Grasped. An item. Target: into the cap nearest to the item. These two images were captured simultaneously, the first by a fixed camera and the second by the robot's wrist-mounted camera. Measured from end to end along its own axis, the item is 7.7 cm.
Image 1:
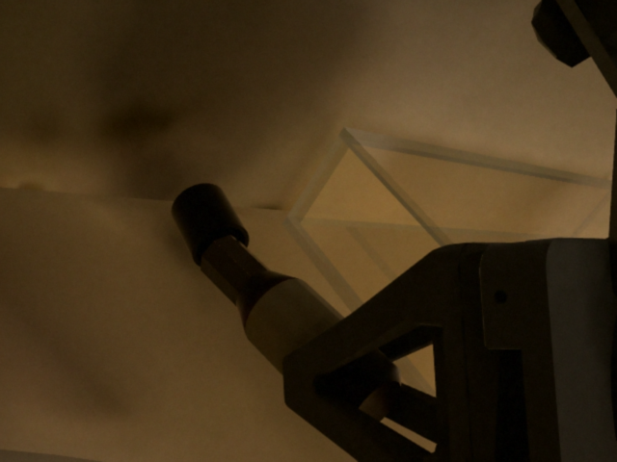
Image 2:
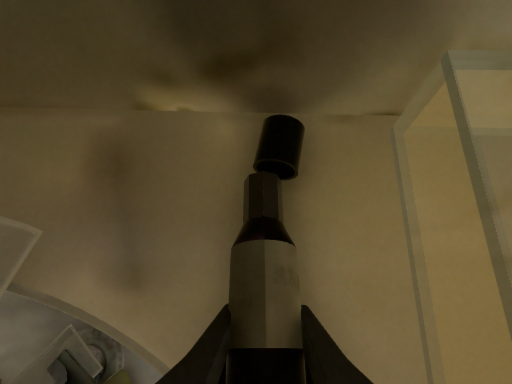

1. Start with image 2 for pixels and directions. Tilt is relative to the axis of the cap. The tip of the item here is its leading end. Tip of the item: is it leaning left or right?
Left.

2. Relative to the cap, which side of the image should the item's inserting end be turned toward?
Right

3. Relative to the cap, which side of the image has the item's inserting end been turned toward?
Left

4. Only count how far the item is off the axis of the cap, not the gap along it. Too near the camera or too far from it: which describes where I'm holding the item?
Too near the camera.

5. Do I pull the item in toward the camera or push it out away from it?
Push it out away from the camera, 1.6 mm.

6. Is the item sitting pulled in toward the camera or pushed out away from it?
Pulled in toward the camera, 1.6 mm.

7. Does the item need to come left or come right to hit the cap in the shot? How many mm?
Right, 4.6 mm

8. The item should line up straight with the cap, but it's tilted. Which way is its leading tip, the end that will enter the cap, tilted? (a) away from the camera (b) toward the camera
a

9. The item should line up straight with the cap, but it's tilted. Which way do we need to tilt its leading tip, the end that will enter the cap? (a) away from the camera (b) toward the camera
b
